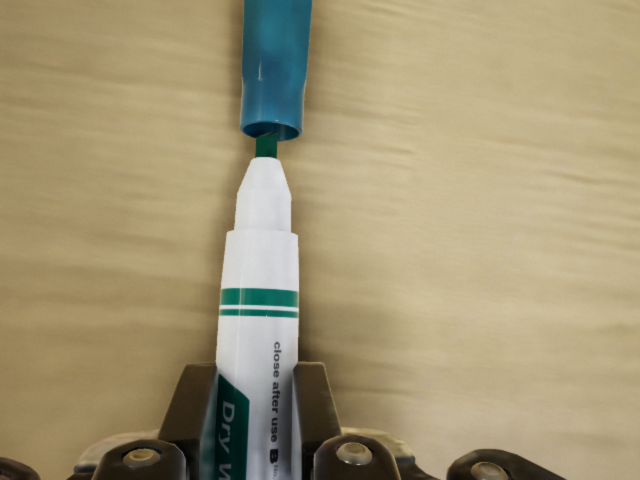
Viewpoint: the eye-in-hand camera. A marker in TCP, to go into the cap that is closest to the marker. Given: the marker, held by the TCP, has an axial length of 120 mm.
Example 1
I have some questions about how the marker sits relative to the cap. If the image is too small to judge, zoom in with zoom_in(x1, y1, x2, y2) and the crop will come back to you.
zoom_in(180, 90, 340, 250)
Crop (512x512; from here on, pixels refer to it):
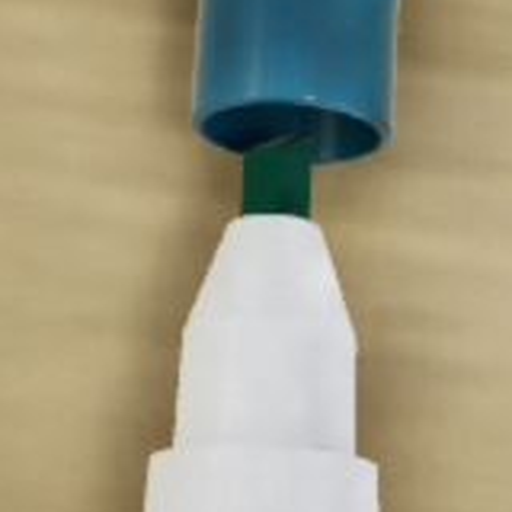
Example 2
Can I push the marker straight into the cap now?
Yes. It's lined up and straight, so slide it straight in.
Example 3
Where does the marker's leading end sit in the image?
(286, 128)
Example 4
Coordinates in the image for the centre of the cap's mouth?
(291, 134)
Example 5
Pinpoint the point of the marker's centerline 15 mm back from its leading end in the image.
(277, 332)
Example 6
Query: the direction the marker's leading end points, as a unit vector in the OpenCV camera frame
[0.03, -0.99, 0.15]
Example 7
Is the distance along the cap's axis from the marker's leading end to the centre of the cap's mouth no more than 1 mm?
yes
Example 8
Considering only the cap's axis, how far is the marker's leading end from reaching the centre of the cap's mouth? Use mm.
0.2 mm
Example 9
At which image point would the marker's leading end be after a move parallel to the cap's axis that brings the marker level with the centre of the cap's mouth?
(286, 125)
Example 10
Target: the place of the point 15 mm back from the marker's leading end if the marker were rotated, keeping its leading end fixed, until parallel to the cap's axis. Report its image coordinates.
(274, 332)
